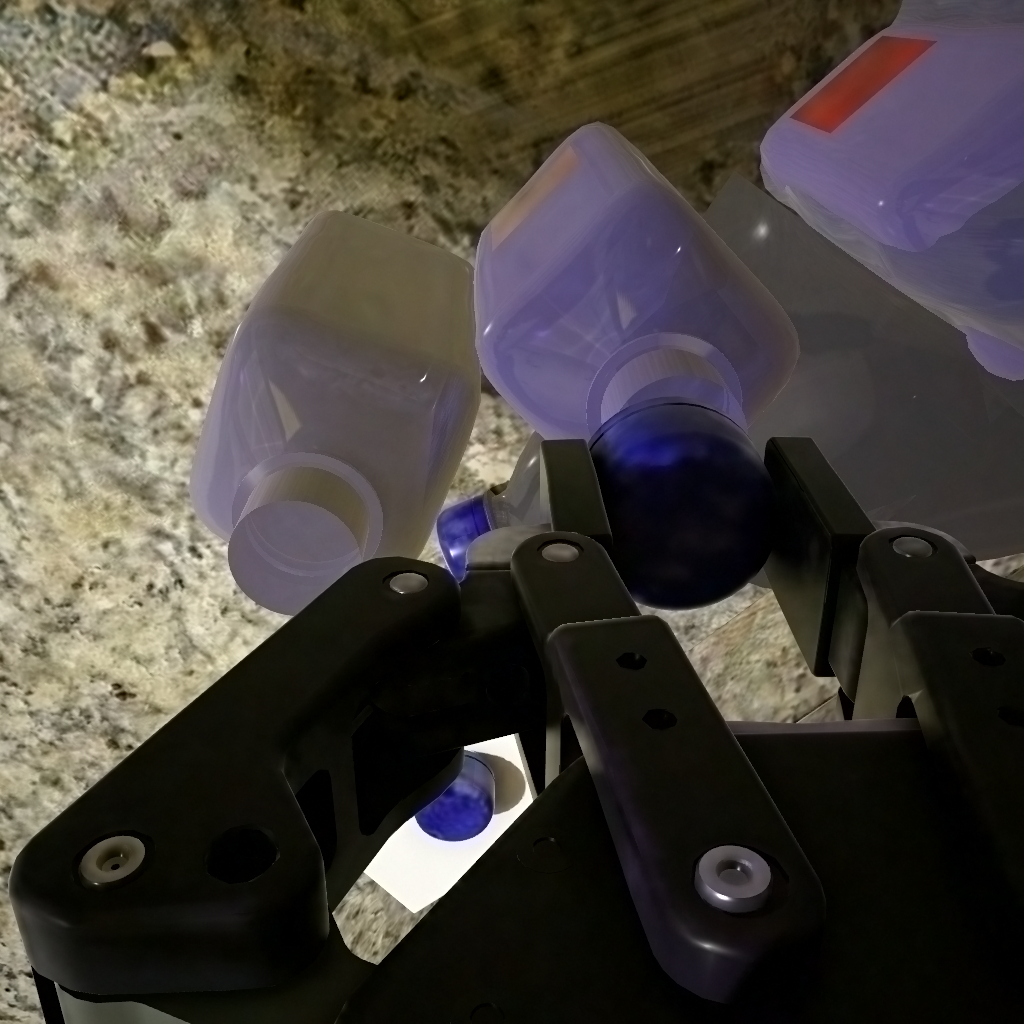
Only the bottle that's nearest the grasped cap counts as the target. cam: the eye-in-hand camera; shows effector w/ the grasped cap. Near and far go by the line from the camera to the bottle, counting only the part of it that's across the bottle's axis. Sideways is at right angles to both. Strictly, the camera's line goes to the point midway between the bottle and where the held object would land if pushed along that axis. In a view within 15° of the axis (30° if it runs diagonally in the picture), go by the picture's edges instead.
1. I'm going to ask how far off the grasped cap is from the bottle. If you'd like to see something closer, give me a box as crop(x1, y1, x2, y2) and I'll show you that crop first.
crop(430, 260, 820, 650)
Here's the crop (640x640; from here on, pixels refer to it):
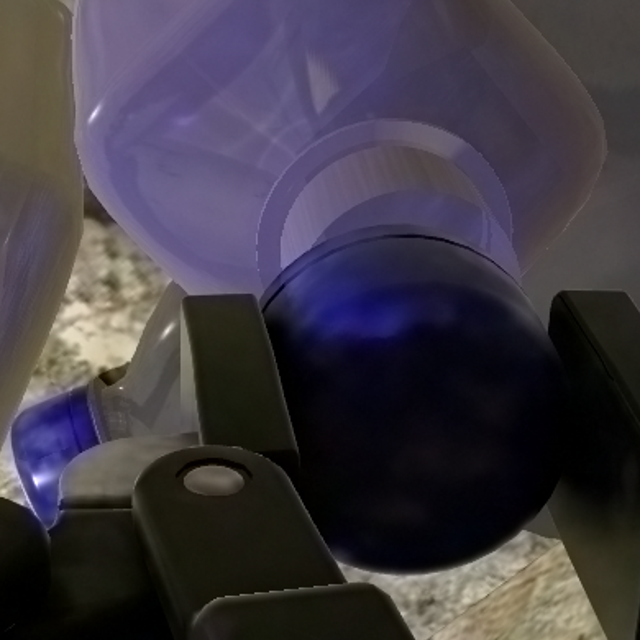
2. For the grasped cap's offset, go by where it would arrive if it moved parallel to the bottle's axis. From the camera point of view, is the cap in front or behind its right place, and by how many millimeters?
In front, 4.2 mm
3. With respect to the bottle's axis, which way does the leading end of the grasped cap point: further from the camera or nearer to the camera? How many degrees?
1° further
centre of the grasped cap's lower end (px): x=387, y=365
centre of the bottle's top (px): x=407, y=298
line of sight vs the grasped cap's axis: 26°
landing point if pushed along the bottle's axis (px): x=355, y=283
